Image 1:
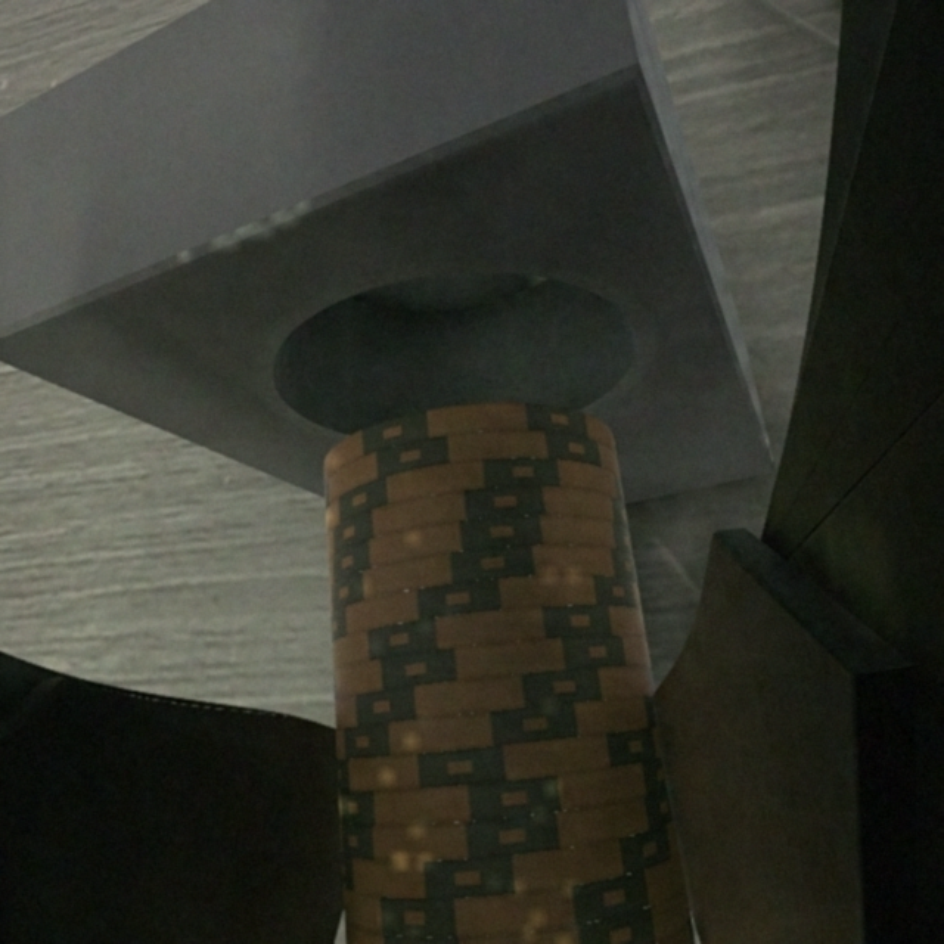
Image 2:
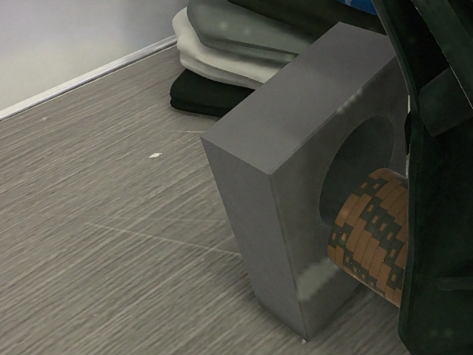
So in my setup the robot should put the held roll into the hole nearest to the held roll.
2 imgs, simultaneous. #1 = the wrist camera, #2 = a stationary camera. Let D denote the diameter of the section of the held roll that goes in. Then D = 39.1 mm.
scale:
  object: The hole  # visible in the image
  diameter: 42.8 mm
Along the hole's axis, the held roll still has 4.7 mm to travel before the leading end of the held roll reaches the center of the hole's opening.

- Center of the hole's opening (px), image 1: (456, 375)
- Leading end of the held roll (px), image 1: (469, 458)
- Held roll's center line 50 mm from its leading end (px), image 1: (509, 860)
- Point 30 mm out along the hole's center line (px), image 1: (480, 626)
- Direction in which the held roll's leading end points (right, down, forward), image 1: [-0.10, -0.95, 0.30]
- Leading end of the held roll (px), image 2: (361, 216)
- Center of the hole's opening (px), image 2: (358, 173)
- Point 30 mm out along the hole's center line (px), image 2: (437, 212)
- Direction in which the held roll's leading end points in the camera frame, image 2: [-0.69, -0.45, 0.57]
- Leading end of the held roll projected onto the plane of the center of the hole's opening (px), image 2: (350, 210)
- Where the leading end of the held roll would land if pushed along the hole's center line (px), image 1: (466, 426)
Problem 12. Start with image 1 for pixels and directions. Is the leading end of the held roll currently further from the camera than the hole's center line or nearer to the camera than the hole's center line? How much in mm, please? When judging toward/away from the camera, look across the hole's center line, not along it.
Further, 15.8 mm
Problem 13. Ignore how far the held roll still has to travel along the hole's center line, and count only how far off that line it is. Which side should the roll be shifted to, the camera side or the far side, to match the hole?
The camera side, 15.8 mm.
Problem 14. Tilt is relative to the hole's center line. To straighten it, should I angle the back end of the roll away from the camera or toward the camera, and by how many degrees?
Toward the camera, 2 degrees
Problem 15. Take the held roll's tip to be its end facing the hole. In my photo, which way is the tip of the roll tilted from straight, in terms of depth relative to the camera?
Toward the camera
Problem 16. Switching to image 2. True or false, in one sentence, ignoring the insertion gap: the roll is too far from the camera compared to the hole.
True, it is too far from the camera.
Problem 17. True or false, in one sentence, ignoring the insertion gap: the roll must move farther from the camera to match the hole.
False, it must not move farther from the camera.
